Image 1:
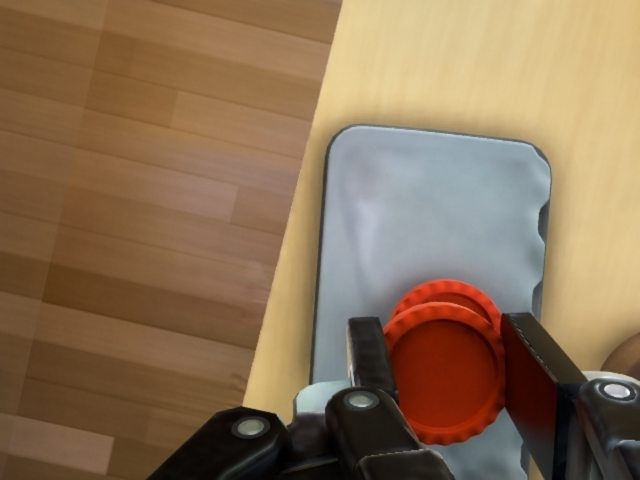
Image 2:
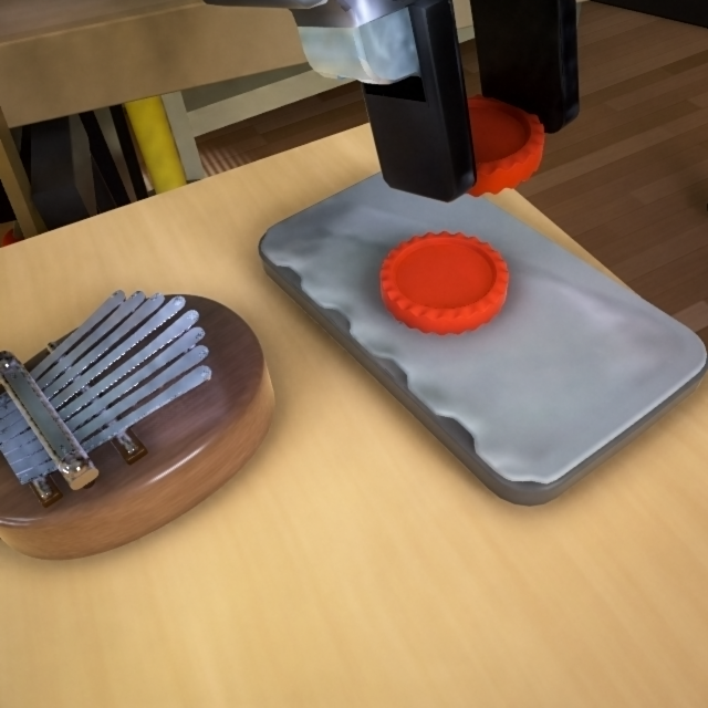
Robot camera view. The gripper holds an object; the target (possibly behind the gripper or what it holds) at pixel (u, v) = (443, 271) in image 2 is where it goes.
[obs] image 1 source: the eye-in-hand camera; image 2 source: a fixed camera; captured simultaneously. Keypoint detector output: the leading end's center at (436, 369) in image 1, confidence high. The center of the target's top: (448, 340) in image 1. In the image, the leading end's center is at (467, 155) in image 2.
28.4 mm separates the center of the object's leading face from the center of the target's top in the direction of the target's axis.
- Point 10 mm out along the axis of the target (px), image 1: (455, 347)
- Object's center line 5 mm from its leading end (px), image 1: (440, 375)
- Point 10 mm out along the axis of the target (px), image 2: (445, 240)
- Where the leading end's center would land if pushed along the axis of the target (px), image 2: (460, 252)
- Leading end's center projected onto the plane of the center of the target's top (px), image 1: (417, 347)

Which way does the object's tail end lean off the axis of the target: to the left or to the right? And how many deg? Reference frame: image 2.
Left, 0.8°

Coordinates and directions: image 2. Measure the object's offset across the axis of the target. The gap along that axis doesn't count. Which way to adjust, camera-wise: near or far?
Near.

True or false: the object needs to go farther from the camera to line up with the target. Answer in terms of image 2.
False
